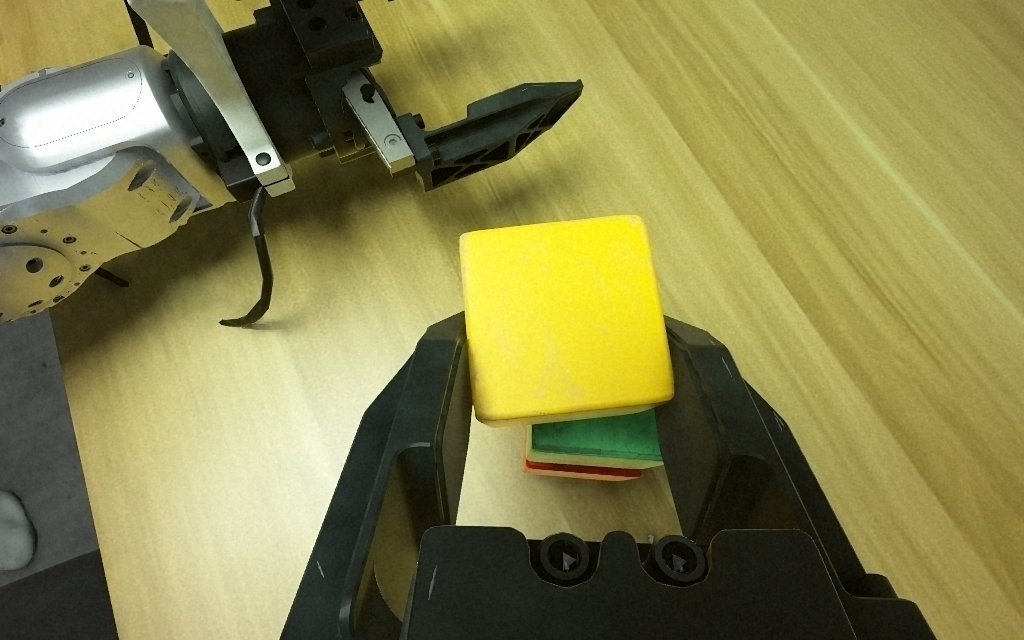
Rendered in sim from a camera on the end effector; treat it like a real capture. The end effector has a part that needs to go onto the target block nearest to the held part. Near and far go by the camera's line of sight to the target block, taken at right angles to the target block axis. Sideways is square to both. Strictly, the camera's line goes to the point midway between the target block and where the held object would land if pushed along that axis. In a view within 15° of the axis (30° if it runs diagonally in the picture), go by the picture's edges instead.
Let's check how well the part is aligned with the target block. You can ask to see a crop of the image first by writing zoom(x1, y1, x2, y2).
zoom(350, 100, 780, 530)
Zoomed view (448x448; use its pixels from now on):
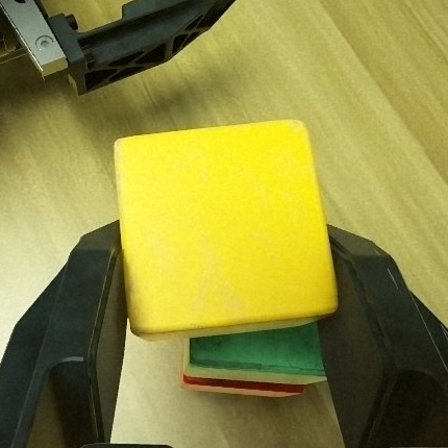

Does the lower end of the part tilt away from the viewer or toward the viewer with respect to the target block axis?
away

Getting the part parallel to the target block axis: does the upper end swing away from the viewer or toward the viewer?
away
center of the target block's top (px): x=267, y=294
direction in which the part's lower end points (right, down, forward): [0.04, 0.24, 0.97]
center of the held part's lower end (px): x=213, y=258
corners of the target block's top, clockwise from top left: x=196, y=218, x=340, y=228, x=346, y=377, x=187, y=366

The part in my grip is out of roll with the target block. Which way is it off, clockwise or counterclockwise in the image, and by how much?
Counterclockwise, by 10°.

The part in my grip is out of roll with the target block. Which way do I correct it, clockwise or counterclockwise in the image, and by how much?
Clockwise, by 10°.
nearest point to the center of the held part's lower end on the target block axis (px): x=269, y=291

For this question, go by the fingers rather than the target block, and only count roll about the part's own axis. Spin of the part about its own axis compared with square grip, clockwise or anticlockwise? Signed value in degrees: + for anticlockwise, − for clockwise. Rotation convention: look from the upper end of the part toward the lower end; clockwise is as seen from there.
8
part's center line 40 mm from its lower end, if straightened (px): x=231, y=202
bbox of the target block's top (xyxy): [187, 218, 346, 377]
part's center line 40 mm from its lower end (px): x=222, y=220
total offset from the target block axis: 17.1 mm
